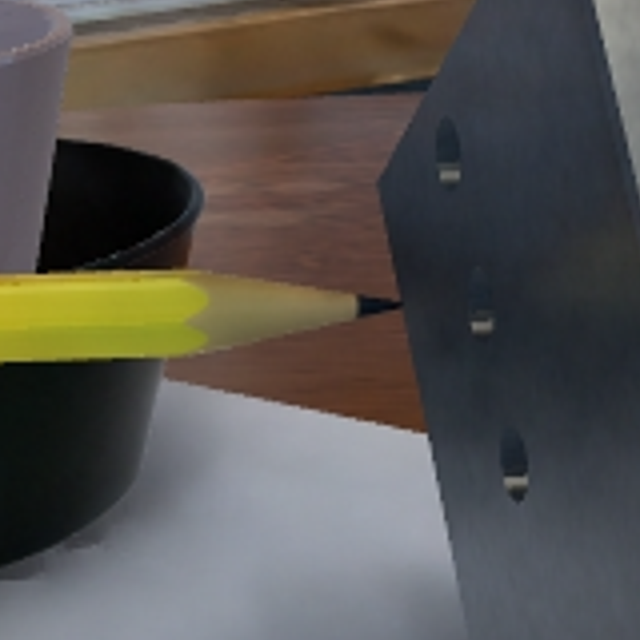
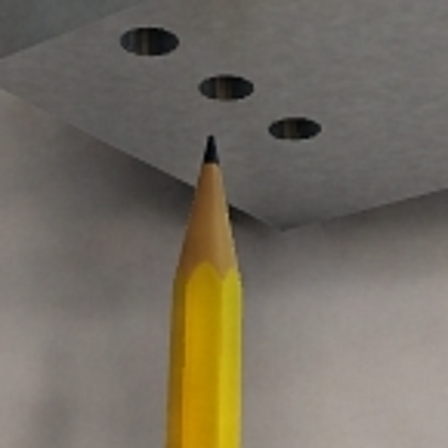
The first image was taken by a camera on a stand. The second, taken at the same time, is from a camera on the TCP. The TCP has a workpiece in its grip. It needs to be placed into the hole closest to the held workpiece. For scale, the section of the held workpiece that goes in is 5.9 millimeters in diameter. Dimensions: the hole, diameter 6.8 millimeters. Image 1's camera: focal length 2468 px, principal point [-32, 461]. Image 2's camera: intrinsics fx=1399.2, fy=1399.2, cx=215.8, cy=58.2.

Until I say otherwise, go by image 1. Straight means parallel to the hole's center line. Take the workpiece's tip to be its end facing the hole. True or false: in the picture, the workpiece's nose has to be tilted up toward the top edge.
True

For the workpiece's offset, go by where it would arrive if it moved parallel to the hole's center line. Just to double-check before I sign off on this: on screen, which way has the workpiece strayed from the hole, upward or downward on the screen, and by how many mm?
Upward, 0.7 mm

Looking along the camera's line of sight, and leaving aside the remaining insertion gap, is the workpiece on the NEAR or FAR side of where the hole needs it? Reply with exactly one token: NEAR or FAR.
FAR

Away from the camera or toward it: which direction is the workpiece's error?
Away from the camera.

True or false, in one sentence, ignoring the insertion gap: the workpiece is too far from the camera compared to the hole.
True, it is too far from the camera.
